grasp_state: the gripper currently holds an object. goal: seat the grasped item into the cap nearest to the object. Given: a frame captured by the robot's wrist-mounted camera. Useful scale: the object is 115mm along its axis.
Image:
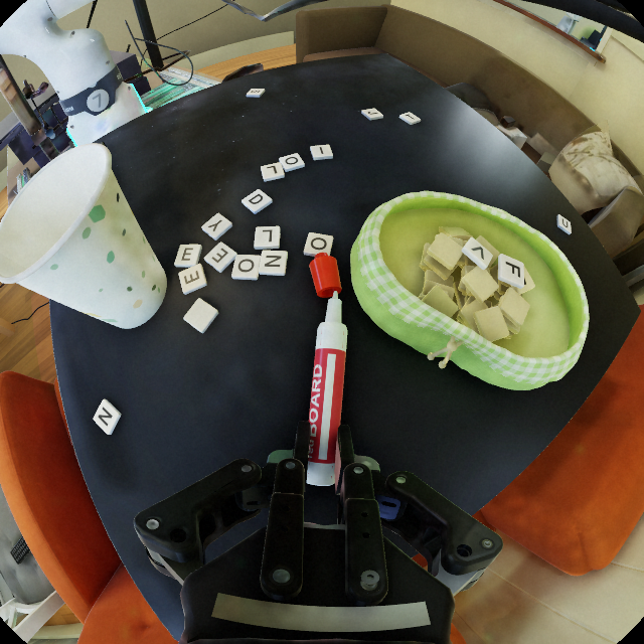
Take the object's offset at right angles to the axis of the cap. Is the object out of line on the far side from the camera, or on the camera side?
On the camera side, 5.9 mm.

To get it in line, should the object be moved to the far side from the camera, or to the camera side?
To the far side from the camera, 5.9 mm.

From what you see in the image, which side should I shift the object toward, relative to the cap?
The left

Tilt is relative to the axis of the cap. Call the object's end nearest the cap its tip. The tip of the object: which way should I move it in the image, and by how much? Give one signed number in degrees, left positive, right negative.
16°

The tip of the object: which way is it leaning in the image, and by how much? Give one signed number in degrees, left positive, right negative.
-16°

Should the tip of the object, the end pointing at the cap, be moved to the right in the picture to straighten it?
No
